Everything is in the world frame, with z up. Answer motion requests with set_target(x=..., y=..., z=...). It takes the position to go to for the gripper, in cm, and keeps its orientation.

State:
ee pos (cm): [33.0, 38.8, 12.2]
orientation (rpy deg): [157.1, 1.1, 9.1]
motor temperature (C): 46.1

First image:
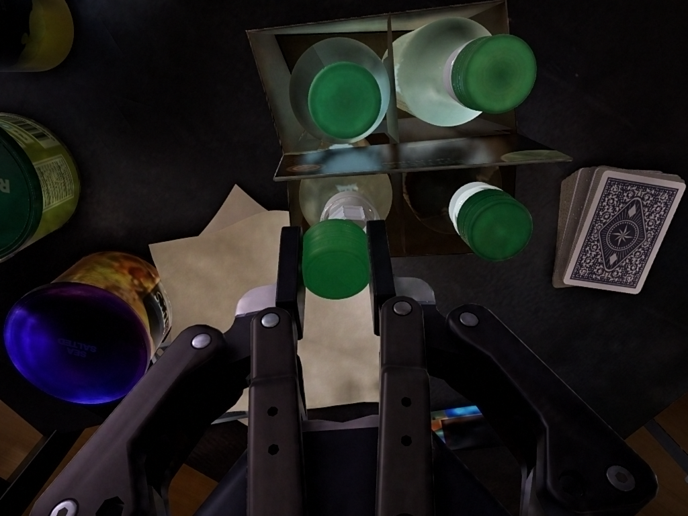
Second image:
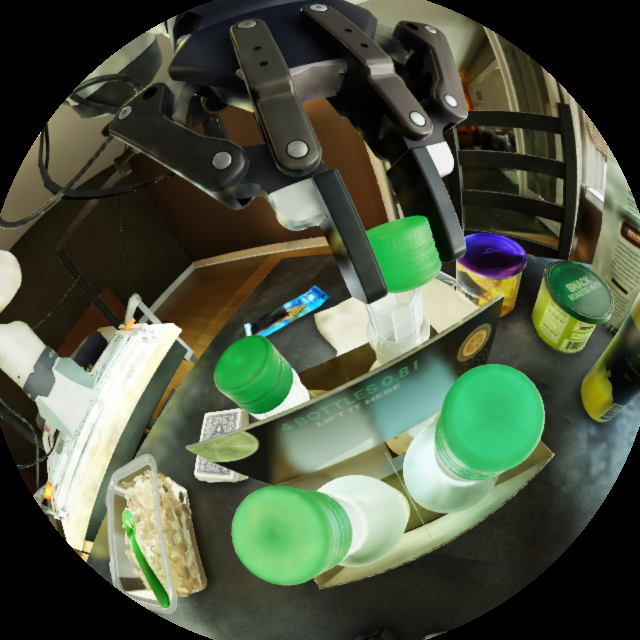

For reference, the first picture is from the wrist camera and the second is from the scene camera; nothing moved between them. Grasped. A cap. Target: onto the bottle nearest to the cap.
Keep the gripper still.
set_target(x=33.0, y=38.8, z=12.2)
